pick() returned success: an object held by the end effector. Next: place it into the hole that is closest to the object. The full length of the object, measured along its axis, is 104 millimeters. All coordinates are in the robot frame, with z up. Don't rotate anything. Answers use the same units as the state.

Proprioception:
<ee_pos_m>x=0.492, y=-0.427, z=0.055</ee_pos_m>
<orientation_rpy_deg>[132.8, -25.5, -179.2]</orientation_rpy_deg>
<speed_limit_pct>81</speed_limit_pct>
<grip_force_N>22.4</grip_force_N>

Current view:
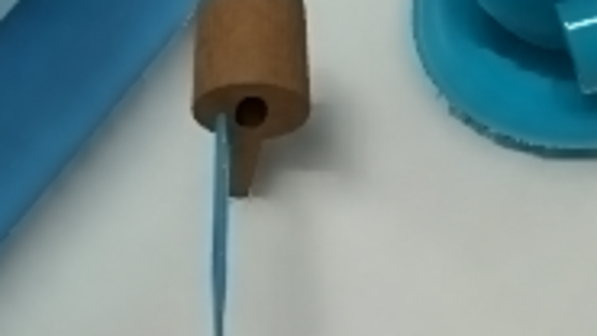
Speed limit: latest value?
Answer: 81%
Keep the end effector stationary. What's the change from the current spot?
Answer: x=0.000, y=0.000, z=0.000
